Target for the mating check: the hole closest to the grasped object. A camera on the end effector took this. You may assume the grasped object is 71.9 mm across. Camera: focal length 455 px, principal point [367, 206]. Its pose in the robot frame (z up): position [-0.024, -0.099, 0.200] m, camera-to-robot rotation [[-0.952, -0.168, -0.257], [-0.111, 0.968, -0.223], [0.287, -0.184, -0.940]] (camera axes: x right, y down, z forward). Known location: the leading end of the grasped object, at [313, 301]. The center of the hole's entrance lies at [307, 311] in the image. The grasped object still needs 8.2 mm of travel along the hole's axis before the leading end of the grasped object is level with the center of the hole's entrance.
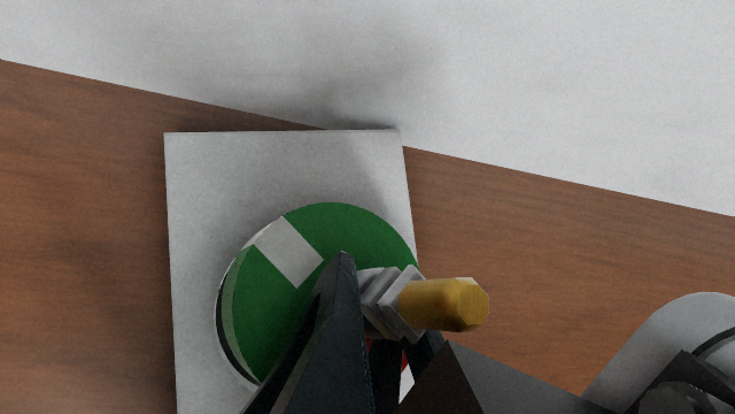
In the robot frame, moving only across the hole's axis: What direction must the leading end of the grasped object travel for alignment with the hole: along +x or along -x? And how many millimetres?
0 mm
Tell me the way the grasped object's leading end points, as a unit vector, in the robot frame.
[0.13, 0.02, -0.99]
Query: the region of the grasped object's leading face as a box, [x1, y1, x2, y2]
[221, 214, 391, 395]
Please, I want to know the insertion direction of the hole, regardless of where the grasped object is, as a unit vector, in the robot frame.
[0.00, 0.00, -1.00]
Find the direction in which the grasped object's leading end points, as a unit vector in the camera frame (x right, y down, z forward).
[-0.41, 0.18, 0.89]
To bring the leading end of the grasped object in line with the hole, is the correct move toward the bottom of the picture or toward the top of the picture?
Down
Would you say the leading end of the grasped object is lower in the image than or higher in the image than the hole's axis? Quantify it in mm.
4 mm higher
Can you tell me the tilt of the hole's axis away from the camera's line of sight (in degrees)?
10
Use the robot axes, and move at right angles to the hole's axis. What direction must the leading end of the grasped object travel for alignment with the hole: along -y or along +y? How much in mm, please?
4 mm +y
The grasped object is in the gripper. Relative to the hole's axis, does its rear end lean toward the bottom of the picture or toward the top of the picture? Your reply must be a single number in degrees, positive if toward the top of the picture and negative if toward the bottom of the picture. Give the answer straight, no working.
0
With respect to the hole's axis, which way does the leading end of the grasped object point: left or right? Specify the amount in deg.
8 degrees left
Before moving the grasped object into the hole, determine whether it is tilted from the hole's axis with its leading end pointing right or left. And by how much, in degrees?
8 degrees left
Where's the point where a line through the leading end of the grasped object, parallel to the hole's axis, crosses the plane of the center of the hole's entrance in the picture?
[309, 301]
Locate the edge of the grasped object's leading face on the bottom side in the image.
[311, 395]
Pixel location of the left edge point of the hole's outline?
[214, 312]
